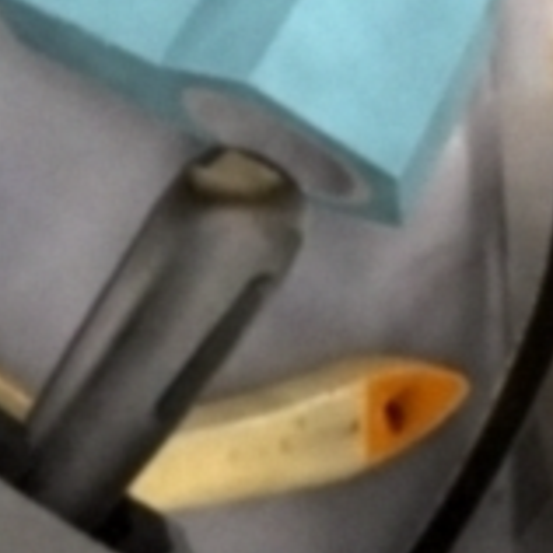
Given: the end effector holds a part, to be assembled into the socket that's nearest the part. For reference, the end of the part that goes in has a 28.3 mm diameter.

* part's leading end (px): [269, 161]
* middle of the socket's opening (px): [274, 149]
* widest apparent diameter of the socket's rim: 183 px
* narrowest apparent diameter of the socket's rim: 47 px
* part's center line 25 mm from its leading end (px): [199, 271]
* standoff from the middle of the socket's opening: 1 mm
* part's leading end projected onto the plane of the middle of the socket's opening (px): [272, 156]
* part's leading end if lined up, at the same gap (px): [270, 155]
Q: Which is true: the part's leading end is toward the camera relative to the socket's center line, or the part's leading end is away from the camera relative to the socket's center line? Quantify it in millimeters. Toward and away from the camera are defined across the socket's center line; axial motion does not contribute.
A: Unclear from this view: somewhere between 0 mm and 12 mm away. I'd look again from closer, or from another side.
